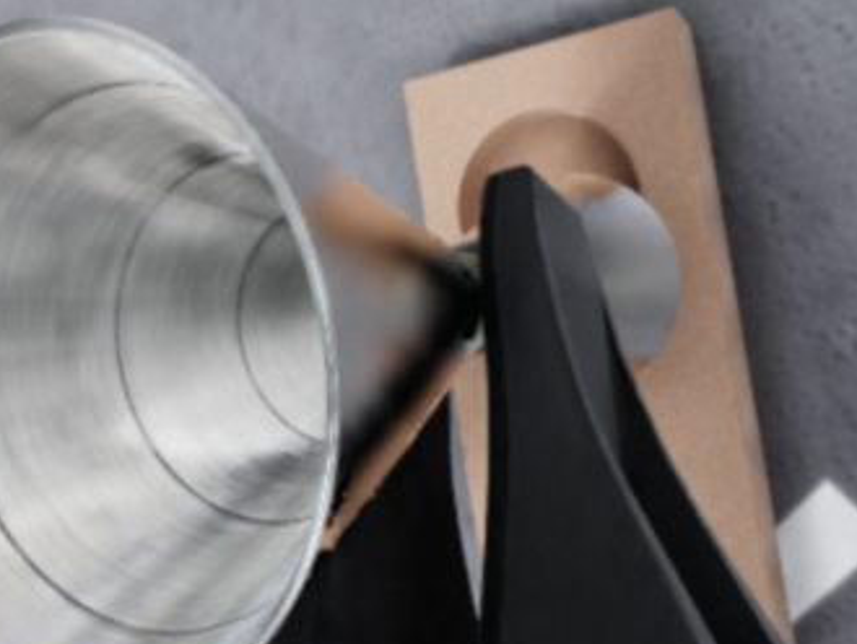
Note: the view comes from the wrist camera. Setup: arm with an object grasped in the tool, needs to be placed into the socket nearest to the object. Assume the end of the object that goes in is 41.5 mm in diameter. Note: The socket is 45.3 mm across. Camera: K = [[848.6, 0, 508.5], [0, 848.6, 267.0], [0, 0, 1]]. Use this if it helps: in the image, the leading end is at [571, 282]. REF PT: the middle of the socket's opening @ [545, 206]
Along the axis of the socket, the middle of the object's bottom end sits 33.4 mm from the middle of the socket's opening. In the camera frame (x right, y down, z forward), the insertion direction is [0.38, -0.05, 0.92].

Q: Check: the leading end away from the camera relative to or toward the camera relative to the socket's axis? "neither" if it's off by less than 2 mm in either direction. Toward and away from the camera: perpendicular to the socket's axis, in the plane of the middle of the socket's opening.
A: toward

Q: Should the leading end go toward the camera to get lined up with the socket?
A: no
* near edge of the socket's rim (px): [641, 198]
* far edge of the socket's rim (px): [457, 213]
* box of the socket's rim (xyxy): [458, 108, 641, 303]
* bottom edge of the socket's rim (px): [551, 303]
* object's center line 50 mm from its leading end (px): [456, 303]
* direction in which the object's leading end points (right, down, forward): [0.38, -0.04, 0.92]
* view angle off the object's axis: 18 deg
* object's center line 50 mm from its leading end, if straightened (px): [456, 307]
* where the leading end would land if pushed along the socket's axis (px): [617, 272]
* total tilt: 1 deg
